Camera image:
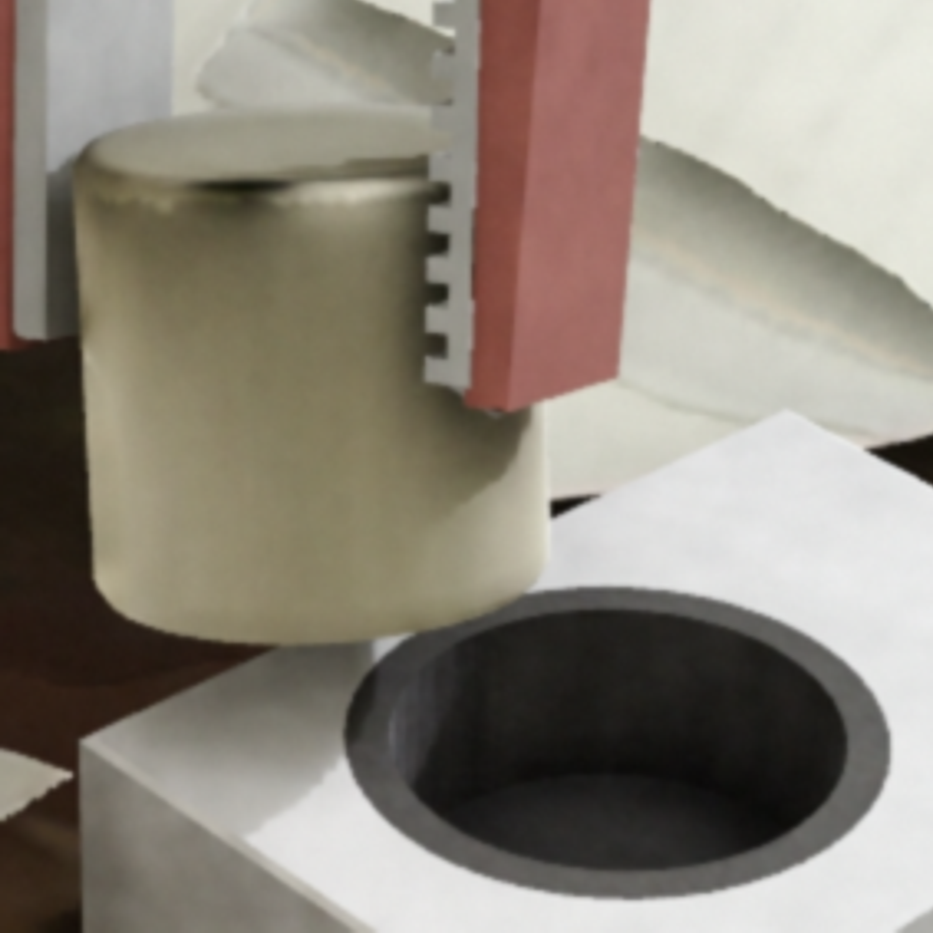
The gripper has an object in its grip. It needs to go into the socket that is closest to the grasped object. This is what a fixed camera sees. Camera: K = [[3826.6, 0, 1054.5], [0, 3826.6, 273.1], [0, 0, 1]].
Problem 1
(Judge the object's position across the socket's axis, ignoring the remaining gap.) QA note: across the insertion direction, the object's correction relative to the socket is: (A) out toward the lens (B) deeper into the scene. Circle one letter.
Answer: A
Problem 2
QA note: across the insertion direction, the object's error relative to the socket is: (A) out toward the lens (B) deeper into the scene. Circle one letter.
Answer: B
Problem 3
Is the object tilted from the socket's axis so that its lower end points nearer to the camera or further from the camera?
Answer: nearer
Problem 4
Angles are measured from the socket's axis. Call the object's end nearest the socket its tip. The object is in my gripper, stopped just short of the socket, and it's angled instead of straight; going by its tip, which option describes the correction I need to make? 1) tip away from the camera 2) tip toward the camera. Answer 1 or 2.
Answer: 1
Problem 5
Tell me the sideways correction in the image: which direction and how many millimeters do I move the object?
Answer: Right, 25.2 mm
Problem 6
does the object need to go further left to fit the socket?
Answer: no
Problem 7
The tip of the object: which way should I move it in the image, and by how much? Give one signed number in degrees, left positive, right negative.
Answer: 4°
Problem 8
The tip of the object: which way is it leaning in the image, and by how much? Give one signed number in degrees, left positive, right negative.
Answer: -4°
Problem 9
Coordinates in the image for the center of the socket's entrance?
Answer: (620, 733)
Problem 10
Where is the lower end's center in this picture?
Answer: (325, 577)
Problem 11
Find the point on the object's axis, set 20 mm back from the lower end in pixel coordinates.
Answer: (316, 349)
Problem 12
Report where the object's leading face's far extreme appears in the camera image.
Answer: (338, 511)
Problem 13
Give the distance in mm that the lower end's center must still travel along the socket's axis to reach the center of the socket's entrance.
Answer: 9.3 mm
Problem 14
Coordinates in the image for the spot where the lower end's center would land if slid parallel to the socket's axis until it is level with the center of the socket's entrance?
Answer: (323, 669)
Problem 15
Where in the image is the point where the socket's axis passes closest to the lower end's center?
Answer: (625, 641)
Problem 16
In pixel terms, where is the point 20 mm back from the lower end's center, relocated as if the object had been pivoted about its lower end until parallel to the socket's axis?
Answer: (328, 372)
